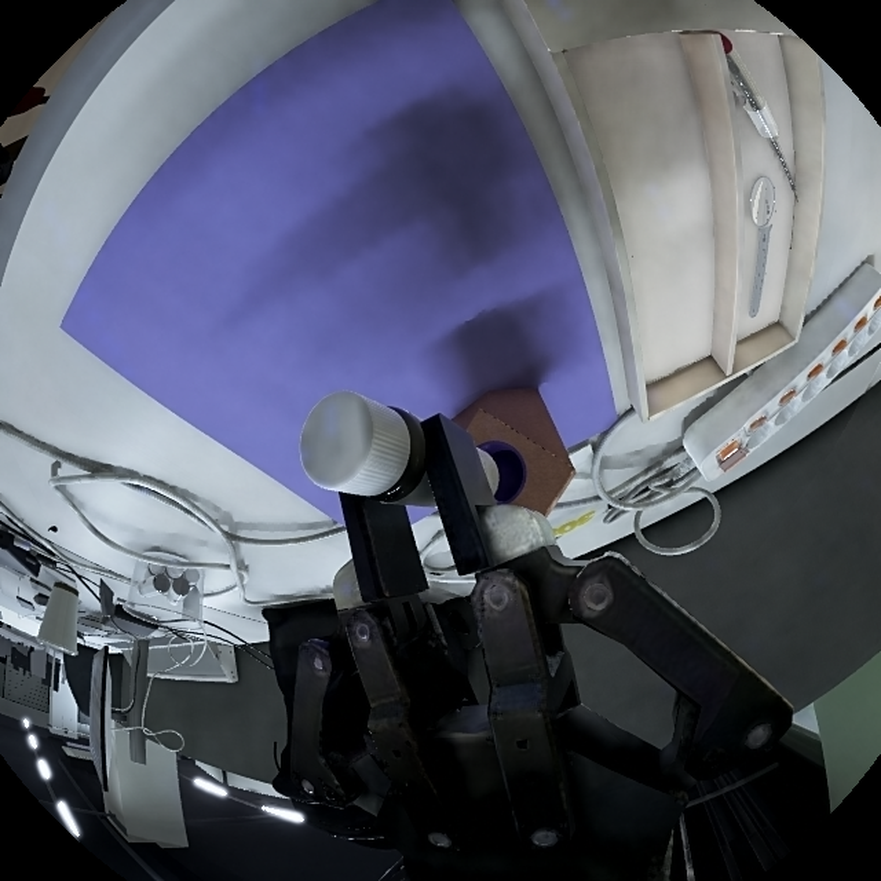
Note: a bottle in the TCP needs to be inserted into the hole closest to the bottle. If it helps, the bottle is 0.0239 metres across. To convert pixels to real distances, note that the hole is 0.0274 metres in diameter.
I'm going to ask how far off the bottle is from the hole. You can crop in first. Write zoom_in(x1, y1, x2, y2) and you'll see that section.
zoom_in(340, 360, 590, 610)
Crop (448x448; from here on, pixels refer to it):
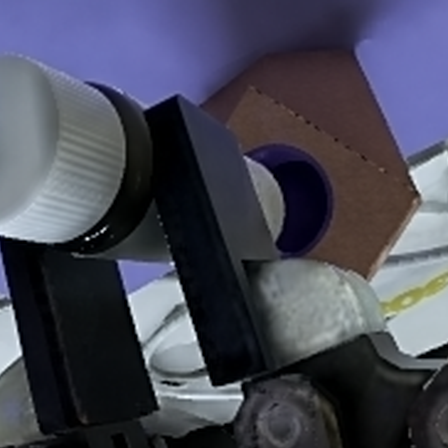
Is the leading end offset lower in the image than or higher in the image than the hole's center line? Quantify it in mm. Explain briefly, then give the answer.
Leading end at x=234, y=213, hole at x=274, y=203
Gap along the axis ≈ 29.1 mm
Pushed straight in, it lands at x=266, y=216
Its miss has a component of 12.9 px toward the bottom of the picture
Scale that way ≈ 3.92 px/mm
Offset = 12.9 / 3.92 = 3.3 mm
Final answer: lower, 3.3 mm
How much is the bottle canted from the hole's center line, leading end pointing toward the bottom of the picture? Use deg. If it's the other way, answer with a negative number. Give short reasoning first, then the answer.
Leading end at x=234, y=213
50 mm back along its center line: x=112, y=177
If it were straight, that would be at x=136, y=204
The difference has a component of 27.3 px toward the top of the picture
At about 6.84 px/mm, that's 27.3 / 6.84 = 4.0 mm
Its back end leans asin(4.0 / 50) = 5° that way, so its leading end points toward the bottom of the picture
Final answer: 5
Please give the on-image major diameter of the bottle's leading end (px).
109 px
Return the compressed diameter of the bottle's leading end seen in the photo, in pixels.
99 px
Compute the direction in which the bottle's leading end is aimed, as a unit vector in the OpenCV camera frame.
[0.44, 0.20, 0.88]
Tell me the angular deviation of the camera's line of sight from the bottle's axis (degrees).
22°
